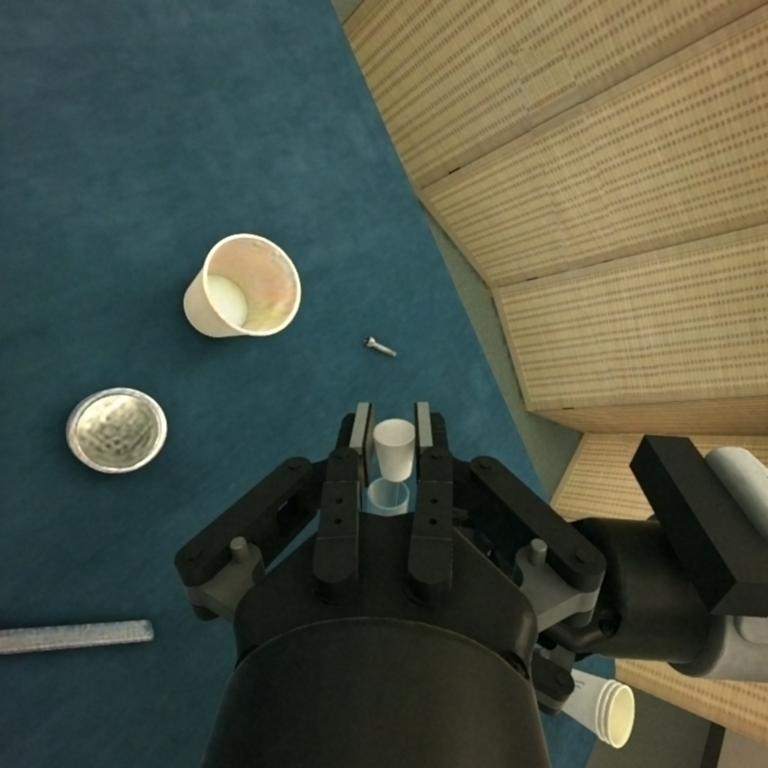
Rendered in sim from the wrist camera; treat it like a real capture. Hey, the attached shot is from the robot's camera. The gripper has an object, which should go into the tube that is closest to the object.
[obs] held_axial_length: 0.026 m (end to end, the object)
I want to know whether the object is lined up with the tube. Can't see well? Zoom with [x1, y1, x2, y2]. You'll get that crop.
[350, 400, 490, 540]
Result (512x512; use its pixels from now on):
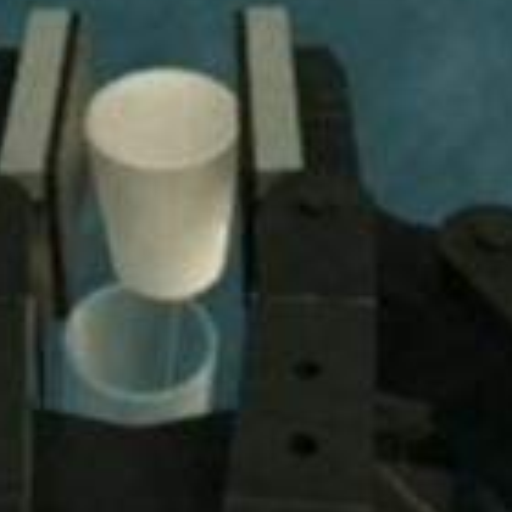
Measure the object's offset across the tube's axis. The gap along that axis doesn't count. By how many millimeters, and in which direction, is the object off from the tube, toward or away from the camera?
9 mm away from the camera
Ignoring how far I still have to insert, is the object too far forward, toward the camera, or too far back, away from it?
It's too far back.
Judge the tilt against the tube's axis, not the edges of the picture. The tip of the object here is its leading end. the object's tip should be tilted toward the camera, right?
no
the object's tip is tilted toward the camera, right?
yes
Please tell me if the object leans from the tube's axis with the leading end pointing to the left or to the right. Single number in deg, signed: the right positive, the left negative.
5
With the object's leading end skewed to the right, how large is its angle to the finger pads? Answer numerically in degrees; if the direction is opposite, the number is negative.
0
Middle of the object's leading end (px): [168, 263]
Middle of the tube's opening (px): [140, 336]
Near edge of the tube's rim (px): [135, 390]
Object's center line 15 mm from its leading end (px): [165, 180]
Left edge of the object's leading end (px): [113, 261]
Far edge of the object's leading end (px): [171, 225]
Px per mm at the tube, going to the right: 7.3
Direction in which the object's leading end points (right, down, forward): [0.04, 0.84, 0.54]
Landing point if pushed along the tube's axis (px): [165, 291]
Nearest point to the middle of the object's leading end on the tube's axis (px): [143, 307]
